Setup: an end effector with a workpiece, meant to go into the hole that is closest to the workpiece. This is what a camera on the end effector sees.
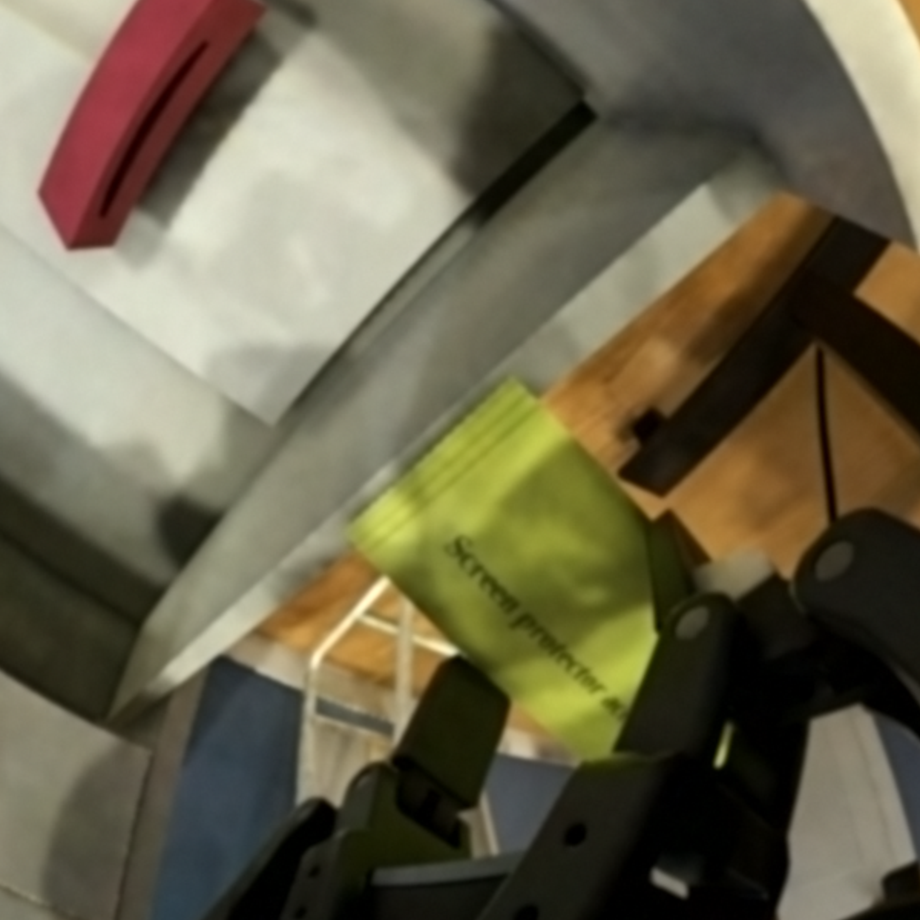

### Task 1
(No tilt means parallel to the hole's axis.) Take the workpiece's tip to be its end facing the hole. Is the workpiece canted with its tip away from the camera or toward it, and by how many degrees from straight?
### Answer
Tip away from the camera, 2.1°

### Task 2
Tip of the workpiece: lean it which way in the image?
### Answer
Right

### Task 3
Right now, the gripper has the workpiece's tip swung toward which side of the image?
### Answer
Left

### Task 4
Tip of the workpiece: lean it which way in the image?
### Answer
Right
